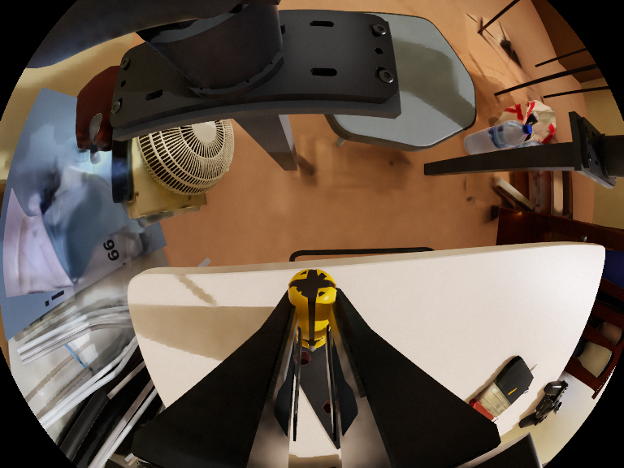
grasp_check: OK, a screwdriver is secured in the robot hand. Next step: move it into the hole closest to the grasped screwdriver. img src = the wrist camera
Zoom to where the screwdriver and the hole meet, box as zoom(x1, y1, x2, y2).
zoom(260, 300, 360, 400)
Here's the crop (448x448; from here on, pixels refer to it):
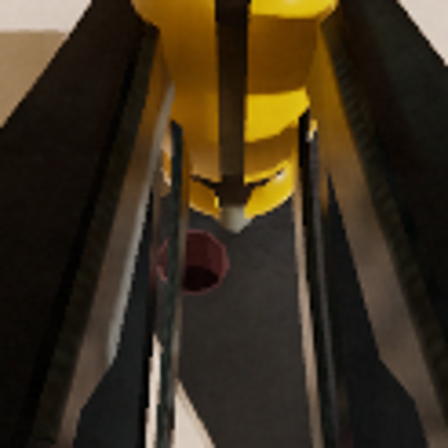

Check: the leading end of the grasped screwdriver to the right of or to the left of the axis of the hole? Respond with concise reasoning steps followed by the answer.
Leading end at x=233, y=221, hole at x=192, y=261
Gap along the axis ≈ 1.7 mm
Pushed straight in, it lands at x=233, y=225
Its miss has a component of 42.5 px to the right
Scale that way ≈ 7.41 px/mm
Offset = 42.5 / 7.41 = 5.7 mm
So: right

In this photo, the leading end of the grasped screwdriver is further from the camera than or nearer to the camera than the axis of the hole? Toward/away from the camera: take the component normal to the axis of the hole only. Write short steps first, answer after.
Leading end at x=233, y=221, hole at x=192, y=261
Gap along the axis ≈ 1.7 mm
Pushed straight in, it lands at x=233, y=225
Its miss has a component of 35.0 px further from the camera
Scale that way ≈ 6.69 px/mm
Offset = 35.0 / 6.69 = 5.2 mm
So: further

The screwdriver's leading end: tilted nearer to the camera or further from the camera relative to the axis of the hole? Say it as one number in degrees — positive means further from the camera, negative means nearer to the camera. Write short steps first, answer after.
If it were straight, the screwdriver would be seen about 20° from end-on
It's seen about 18° from end-on
Its back end leans 20 - 18 = 2° nearer to the camera, so its leading end points further from the camera
So: 2
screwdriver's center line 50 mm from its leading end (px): x=231, y=55
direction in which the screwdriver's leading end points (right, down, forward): [0.00, 0.73, 0.68]
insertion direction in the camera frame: [0.00, 0.76, 0.65]
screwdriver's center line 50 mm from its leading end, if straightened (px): x=235, y=40
